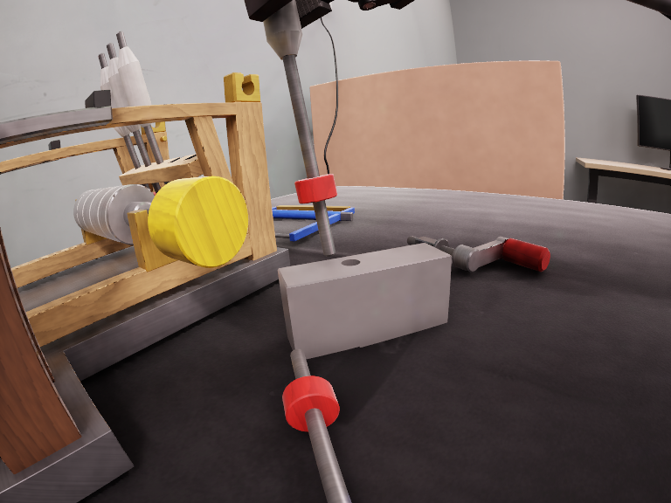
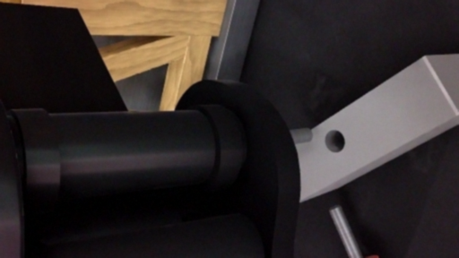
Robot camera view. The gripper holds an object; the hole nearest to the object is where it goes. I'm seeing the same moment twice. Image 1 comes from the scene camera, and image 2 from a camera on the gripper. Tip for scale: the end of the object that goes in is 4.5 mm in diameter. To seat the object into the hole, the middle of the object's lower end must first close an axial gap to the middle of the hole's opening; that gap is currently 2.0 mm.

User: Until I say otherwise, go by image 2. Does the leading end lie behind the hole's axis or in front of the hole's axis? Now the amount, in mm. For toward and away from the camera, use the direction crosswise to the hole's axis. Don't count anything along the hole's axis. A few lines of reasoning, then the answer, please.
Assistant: Image 2: leading end at (309, 134), hole at (334, 141)
Image 1: leading end at (330, 255), hole at (350, 262)
Let g be the gap along the axis, d the offset away from image 2's camera, and s the offset downward in image 2
s ≈ -3.8 mm
In image 2 it looks 7.0 mm out along the axis: 0.53 g + 0.85 d + 0.02 s = 7.0
In image 1 it looks 3.0 mm out along the axis: 0.94 g - 0.02 d - 0.34 s = 3.0
Solving: g = 2.0 mm, d = 7.1 mm
=> Behind, 7.1 mm
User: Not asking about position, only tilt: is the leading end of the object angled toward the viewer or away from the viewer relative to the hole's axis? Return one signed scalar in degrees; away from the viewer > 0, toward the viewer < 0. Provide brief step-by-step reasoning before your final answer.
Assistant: If it were straight, the object would be seen about 35° from end-on
It's seen about 42° from end-on
Its tail end leans 42 - 35 = 7° away from the viewer, so its leading end points toward the viewer
=> -7
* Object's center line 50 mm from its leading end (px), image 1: (301, 119)
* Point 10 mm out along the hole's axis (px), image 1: (349, 235)
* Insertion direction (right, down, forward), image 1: [0.07, 0.95, 0.31]
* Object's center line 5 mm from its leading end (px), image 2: (298, 136)
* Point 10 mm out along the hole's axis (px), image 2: (316, 146)
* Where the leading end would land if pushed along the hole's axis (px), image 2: (312, 134)
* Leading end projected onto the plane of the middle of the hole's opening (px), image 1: (330, 260)
